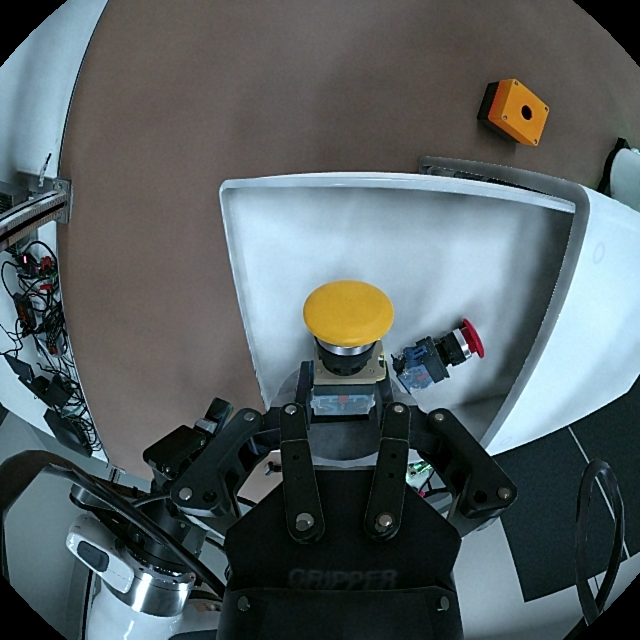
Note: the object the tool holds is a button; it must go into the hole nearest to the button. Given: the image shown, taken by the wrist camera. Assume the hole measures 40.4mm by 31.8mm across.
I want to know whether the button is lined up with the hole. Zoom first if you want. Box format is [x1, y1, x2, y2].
[270, 160, 540, 430]
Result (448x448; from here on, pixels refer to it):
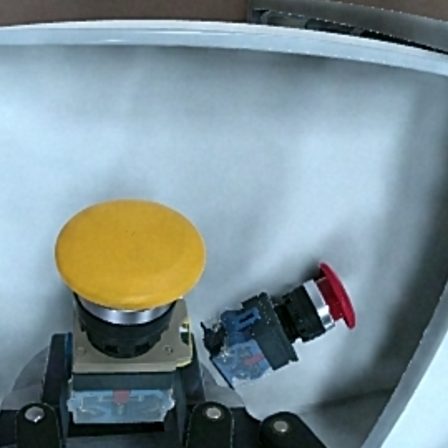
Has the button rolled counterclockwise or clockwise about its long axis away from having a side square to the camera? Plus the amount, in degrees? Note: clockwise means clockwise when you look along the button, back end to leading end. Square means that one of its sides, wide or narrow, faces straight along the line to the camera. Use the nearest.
6° counterclockwise
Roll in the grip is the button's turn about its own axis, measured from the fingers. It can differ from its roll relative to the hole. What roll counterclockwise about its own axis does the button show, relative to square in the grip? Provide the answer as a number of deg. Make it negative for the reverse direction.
2
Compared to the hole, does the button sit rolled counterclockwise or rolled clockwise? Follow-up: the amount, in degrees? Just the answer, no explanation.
4° clockwise
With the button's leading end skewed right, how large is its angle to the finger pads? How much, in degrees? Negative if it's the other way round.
-2
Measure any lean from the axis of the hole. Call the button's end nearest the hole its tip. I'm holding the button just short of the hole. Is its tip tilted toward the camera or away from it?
Away from the camera.
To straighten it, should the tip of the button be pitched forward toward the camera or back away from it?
The tip should be pitched forward toward the camera.
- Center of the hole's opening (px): [117, 400]
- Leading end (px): [117, 392]
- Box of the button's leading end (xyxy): [74, 361, 161, 426]
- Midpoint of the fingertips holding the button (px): [120, 350]
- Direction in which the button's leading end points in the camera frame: [0.02, 0.71, 0.71]
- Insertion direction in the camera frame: [0.01, 0.81, 0.58]
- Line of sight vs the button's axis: 29°
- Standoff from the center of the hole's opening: 5 mm
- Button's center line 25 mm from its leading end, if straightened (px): [120, 347]
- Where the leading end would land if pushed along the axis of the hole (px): [116, 400]
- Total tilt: 9°
